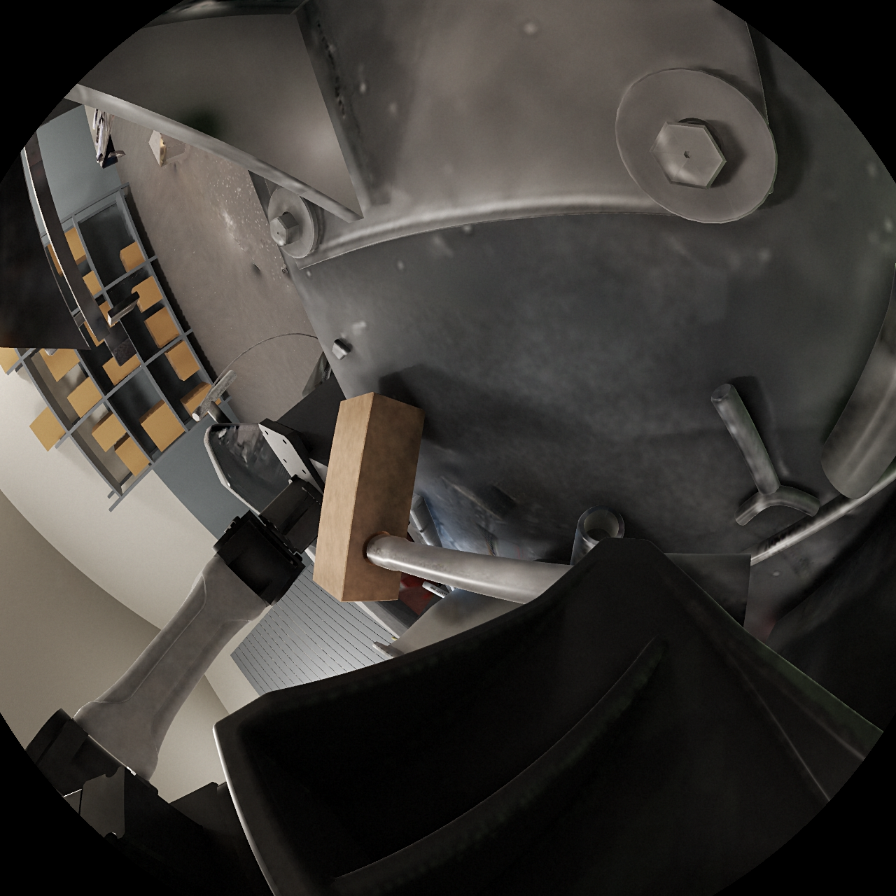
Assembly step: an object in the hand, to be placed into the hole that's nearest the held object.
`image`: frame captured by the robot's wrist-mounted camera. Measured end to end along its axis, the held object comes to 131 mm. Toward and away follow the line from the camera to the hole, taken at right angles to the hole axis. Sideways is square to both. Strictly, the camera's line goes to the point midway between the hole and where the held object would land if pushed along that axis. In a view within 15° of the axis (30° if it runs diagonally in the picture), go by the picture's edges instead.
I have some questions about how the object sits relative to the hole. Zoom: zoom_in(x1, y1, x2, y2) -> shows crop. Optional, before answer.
zoom_in(310, 490, 450, 630)
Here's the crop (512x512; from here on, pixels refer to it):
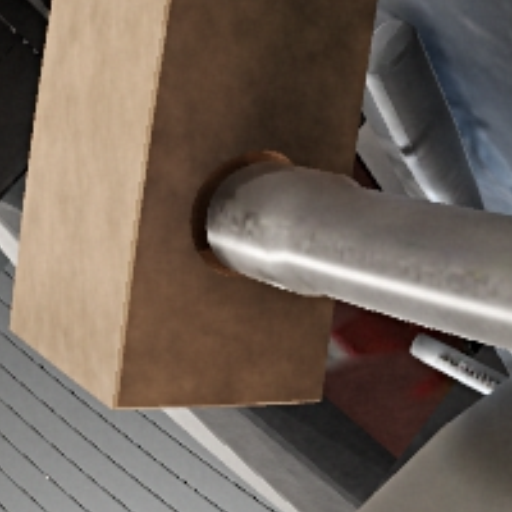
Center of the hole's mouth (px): [249, 211]
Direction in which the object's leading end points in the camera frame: [-0.66, 0.10, 0.74]
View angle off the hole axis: 34 deg
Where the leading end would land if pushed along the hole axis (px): [248, 212]
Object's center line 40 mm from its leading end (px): [482, 269]
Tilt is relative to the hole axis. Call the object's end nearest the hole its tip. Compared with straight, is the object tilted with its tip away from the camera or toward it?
It's tilted with its tip away from the camera.
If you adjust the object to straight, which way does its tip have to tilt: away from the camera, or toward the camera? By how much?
Toward the camera, 3 degrees
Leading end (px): [258, 216]
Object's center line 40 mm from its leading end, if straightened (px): [487, 301]
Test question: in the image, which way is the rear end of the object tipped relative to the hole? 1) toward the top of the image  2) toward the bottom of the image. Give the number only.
1
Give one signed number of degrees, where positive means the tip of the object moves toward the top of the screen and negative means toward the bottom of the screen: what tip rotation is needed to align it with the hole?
4
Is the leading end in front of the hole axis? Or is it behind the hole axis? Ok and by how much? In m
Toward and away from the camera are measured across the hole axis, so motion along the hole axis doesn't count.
0.0000 m
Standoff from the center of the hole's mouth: 0.0021 m
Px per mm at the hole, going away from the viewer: 7.1
